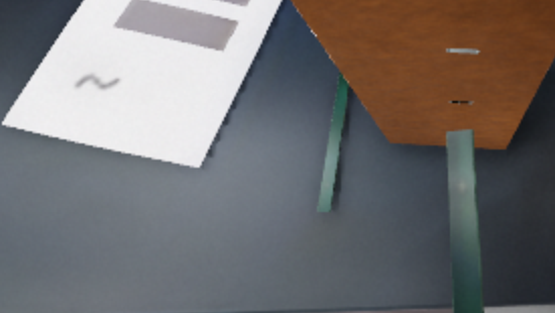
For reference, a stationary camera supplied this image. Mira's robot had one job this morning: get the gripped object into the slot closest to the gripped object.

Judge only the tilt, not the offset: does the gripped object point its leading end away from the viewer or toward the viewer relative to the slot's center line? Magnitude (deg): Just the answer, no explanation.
toward, 7 degrees
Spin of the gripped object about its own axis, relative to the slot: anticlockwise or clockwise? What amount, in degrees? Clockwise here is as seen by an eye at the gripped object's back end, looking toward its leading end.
Unclear from this view: somewhere between 4 degrees clockwise and 30 degrees anticlockwise. I'd look again from closer, or from another side.
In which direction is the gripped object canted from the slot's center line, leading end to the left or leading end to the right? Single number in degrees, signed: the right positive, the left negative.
-5
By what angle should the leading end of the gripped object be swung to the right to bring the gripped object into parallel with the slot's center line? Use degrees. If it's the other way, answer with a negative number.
5
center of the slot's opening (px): (462, 51)
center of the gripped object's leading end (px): (459, 130)
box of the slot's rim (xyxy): [448, 48, 477, 53]
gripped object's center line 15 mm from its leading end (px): (464, 220)
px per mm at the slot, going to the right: 5.0
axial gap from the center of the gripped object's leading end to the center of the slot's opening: 16 mm
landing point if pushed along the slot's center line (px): (463, 50)
